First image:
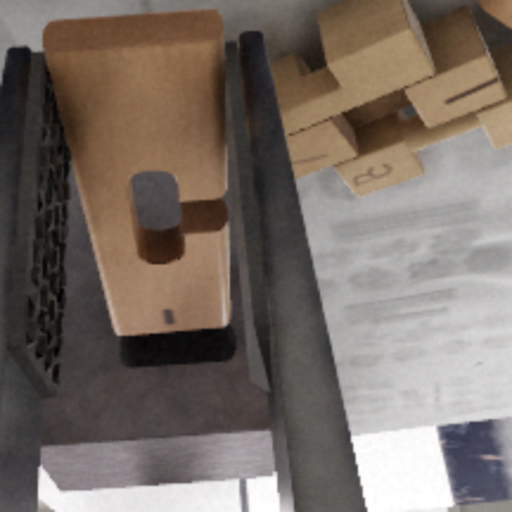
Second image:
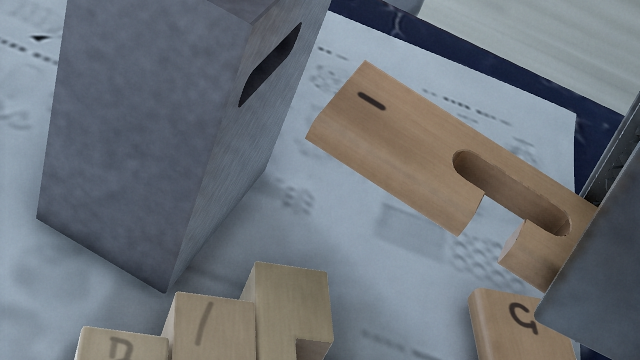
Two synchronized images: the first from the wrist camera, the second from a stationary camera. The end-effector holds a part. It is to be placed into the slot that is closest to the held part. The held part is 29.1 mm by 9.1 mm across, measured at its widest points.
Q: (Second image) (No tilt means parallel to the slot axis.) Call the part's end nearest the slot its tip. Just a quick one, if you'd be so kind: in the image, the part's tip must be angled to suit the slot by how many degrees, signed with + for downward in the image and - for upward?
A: +4°

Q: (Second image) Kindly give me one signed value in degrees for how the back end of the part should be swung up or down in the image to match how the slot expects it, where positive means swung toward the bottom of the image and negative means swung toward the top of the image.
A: -4°
